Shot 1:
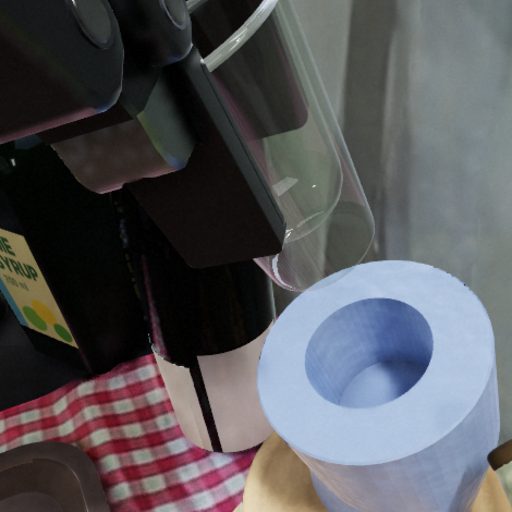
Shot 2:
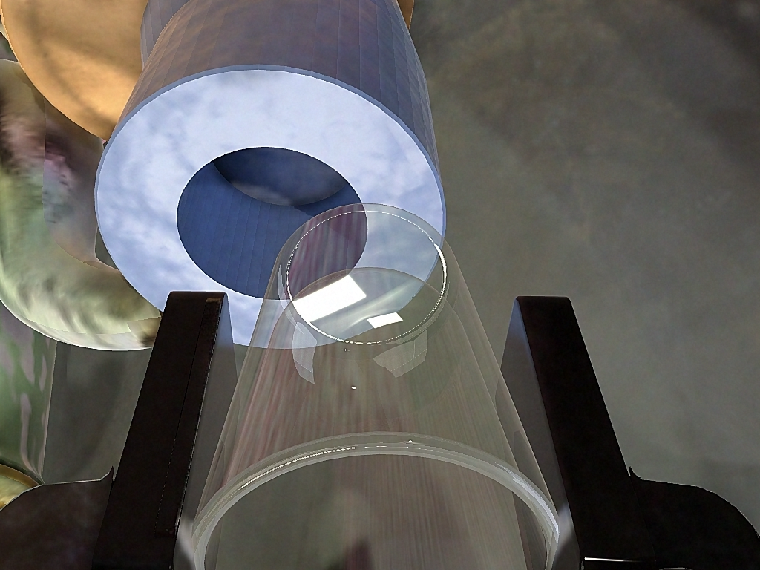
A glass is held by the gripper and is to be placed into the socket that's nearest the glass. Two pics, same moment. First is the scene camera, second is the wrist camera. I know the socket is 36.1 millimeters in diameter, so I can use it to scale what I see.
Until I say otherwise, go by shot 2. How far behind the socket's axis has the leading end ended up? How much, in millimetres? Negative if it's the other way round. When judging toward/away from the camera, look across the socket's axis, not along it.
-8

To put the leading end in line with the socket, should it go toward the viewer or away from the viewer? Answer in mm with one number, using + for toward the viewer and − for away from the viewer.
-8

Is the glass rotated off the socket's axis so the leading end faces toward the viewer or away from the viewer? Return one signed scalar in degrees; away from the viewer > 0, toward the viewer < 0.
+8

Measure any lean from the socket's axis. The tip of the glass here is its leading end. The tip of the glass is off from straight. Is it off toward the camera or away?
away
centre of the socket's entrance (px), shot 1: [366, 349]
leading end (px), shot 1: [322, 249]
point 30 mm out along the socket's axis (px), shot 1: [334, 277]
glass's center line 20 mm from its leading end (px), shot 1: [284, 190]
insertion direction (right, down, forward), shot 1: [0.32, 0.53, 0.79]
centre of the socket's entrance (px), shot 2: [273, 229]
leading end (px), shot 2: [365, 281]
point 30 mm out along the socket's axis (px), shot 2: [257, 341]
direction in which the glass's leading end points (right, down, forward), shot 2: [-0.04, -0.54, 0.84]
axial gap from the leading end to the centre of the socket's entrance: 23 mm
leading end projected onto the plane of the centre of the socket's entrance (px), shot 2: [364, 201]
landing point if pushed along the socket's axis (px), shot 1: [346, 303]

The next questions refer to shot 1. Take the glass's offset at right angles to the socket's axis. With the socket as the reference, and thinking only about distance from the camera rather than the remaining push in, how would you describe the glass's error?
Further from the camera than the target

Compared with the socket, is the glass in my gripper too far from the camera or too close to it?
It's too far from the camera.
